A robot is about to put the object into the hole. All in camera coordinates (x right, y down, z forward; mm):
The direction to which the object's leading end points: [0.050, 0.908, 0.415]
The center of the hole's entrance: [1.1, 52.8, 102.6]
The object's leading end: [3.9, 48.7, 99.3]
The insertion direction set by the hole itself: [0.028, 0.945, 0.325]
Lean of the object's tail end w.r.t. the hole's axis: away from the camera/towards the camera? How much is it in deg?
5.6 deg towards
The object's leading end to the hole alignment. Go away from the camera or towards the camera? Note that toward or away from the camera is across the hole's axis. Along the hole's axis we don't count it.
away
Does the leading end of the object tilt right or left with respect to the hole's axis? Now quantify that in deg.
1.2 deg right
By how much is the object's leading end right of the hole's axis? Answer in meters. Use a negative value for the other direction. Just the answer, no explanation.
0.0030
